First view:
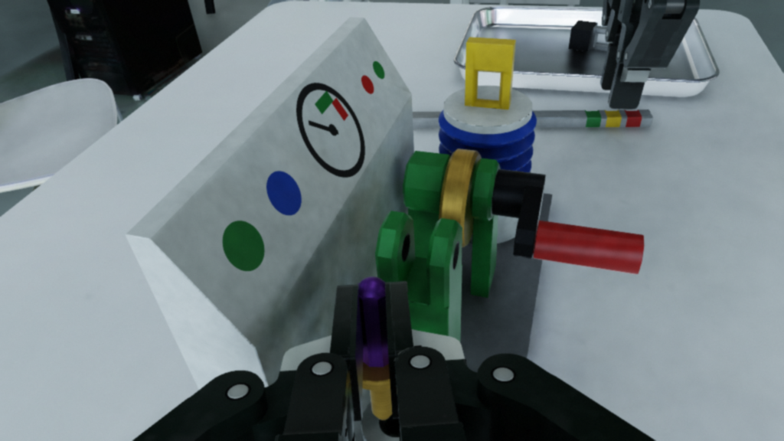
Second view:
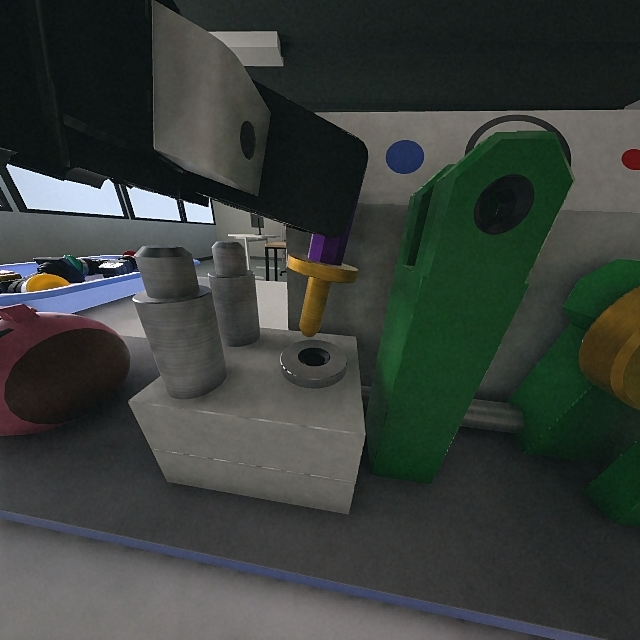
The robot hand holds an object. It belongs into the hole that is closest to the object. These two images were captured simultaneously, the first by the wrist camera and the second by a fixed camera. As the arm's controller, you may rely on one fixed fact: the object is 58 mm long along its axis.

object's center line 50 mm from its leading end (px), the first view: (373, 301)
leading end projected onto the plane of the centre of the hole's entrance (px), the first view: (385, 426)
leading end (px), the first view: (383, 415)
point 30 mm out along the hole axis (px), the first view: (391, 371)
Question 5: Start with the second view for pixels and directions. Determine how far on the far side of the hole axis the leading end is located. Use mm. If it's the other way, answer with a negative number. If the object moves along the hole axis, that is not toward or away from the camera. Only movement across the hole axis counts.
+4
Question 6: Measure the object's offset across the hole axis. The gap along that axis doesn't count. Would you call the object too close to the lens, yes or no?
No
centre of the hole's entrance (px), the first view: (396, 421)
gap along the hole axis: 8 mm
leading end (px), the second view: (308, 334)
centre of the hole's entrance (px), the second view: (314, 356)
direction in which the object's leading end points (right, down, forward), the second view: [-0.22, 0.90, 0.37]
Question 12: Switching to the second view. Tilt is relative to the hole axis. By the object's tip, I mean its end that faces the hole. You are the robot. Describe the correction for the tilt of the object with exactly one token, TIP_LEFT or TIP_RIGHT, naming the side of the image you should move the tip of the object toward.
TIP_RIGHT
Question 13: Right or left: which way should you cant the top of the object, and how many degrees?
Left, 10 degrees
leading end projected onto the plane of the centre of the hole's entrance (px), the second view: (307, 350)
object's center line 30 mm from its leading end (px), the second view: (325, 255)
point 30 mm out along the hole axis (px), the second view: (317, 279)
